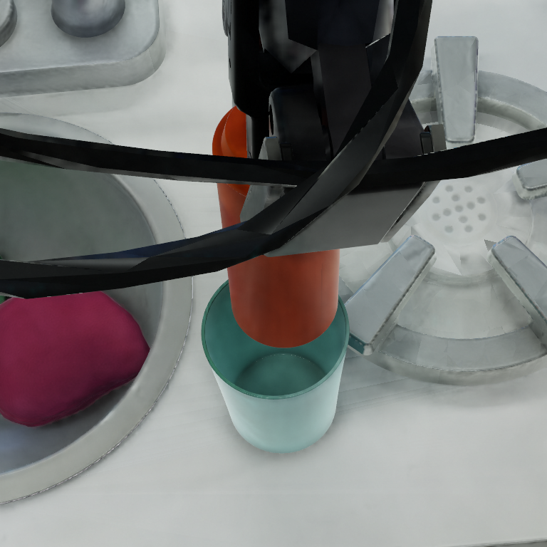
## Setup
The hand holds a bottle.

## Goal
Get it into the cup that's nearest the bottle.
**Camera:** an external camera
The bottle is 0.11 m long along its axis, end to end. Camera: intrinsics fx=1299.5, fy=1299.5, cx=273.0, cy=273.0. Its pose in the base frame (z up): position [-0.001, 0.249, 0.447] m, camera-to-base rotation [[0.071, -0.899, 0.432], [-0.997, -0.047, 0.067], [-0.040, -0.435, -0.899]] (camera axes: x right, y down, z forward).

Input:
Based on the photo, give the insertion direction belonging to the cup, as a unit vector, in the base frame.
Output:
[0.00, 0.00, -1.00]

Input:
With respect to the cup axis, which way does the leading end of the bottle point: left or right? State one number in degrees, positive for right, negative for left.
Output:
-1

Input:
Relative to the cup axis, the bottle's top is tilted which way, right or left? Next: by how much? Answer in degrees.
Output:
1 degree right

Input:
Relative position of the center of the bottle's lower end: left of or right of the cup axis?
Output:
Right

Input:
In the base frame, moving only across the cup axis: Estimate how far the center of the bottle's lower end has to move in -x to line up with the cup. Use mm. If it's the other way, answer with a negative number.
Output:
7.5

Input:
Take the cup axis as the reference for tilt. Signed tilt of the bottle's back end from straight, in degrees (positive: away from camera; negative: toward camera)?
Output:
+5°

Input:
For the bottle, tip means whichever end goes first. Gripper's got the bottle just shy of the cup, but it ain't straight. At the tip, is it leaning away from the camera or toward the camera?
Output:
Toward

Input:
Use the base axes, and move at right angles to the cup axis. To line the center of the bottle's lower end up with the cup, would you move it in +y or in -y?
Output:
+y

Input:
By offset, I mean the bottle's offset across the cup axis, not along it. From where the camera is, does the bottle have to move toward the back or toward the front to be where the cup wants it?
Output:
front

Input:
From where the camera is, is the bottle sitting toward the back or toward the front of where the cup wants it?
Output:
back

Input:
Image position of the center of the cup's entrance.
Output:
[275, 329]

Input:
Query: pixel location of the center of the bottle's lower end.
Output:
[284, 302]

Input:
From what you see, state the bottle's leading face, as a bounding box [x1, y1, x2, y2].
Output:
[231, 257, 337, 349]

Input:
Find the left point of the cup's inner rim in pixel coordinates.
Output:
[204, 335]

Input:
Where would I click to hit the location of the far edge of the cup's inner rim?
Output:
[269, 265]

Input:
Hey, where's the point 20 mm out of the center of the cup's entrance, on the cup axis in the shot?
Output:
[272, 302]

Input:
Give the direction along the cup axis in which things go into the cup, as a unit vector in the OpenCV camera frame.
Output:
[0.04, 0.44, 0.90]

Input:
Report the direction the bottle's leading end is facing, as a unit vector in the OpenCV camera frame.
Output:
[0.03, 0.51, 0.86]

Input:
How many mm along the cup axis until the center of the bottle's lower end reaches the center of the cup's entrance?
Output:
4.0 mm

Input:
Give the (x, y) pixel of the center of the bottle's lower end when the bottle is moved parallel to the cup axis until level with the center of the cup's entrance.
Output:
[285, 308]
